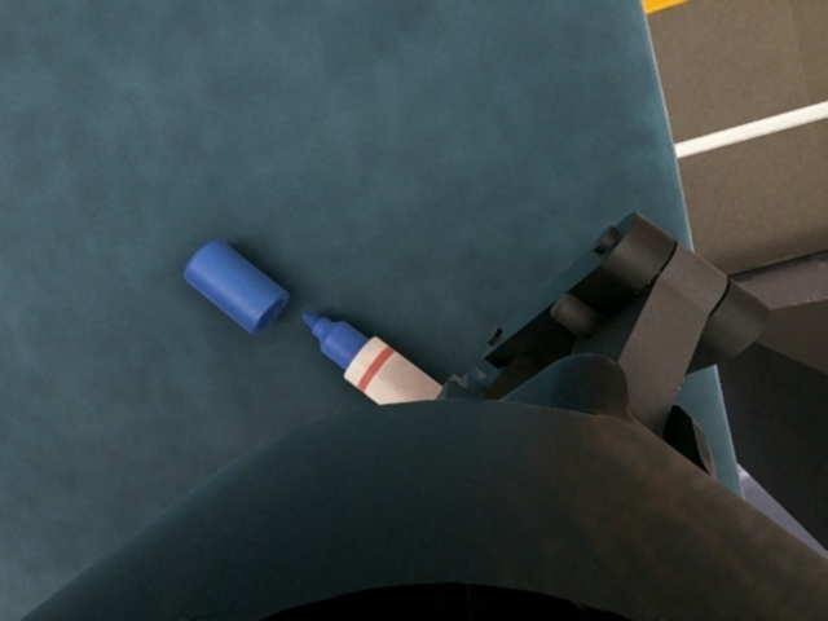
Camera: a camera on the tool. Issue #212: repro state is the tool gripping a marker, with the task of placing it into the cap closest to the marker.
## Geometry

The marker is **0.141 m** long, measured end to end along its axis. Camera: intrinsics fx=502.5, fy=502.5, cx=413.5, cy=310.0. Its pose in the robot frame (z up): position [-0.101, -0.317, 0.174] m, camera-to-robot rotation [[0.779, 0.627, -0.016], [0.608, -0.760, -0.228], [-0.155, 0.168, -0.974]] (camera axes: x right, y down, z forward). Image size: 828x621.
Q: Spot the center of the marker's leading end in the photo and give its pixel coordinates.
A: [303, 313]
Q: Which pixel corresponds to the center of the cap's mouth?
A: [271, 314]
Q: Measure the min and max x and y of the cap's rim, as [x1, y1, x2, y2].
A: [257, 299, 284, 329]
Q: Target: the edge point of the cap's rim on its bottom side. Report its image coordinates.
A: [258, 329]
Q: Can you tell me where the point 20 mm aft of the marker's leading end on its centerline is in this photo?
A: [347, 347]
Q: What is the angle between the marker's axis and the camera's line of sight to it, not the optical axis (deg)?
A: 73
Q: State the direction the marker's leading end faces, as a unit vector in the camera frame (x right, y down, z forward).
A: [-0.80, -0.59, 0.13]
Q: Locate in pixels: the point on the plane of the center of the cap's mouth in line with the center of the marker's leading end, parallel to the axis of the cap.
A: [285, 299]
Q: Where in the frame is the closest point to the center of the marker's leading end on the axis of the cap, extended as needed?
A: [289, 329]
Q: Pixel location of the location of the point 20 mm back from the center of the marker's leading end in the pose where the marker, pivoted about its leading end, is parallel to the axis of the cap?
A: [347, 349]
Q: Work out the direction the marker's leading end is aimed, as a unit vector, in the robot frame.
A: [-0.99, -0.07, -0.10]
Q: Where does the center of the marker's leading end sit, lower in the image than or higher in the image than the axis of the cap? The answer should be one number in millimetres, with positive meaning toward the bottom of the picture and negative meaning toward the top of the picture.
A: -7.3
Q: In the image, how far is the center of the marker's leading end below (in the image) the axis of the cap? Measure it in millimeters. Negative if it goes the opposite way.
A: -7.3
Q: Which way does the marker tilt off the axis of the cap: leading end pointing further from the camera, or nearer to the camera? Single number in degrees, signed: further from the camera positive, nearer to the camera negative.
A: 7
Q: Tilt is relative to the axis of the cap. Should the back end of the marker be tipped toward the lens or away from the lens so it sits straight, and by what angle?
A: Away from the lens, 7°
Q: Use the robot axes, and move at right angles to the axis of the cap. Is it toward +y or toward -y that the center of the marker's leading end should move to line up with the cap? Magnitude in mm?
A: 6.2 mm -y
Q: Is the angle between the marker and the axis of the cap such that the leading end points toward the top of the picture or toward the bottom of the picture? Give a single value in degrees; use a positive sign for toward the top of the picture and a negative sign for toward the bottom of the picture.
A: -1
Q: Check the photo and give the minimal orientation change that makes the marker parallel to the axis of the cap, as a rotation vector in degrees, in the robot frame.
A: [0, 6, -4]
